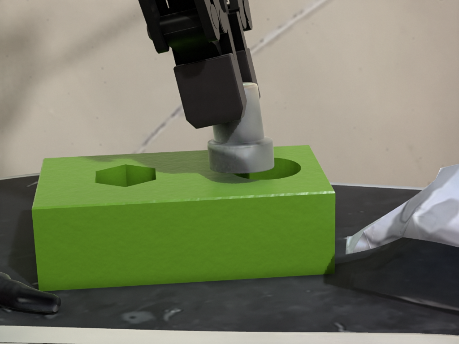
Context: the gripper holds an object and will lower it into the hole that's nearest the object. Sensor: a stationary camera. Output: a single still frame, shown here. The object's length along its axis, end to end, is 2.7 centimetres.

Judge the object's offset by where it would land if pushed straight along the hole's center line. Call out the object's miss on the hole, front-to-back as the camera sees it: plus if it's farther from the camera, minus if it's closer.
-8 mm
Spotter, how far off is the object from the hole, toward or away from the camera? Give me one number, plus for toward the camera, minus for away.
+8 mm
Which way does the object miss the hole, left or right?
left
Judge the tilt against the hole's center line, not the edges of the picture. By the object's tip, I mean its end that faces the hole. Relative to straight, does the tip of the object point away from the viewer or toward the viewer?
toward
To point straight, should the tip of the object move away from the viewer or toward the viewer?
away
